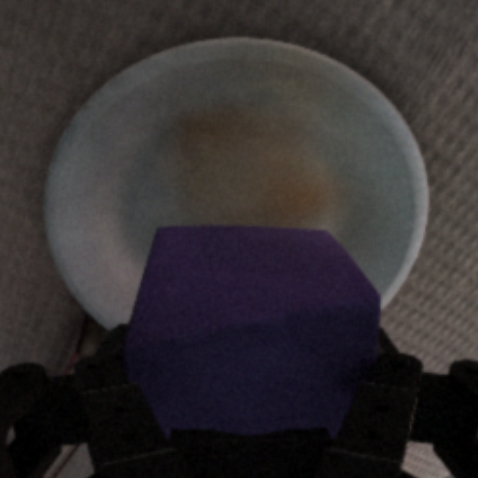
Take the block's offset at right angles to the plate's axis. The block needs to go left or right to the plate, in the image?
Left
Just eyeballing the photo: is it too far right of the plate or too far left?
It's too far right.
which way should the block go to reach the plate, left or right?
left
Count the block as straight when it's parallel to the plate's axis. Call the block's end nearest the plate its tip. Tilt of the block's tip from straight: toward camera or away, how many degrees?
Away, 6°
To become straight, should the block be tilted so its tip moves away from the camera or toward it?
It should be tilted so its tip moves toward the camera.
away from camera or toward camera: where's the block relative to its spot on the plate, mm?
away from camera, 10.1 mm
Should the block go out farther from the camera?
No
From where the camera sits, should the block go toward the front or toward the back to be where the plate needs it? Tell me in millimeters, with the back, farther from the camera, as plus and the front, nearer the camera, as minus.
-10.1 mm
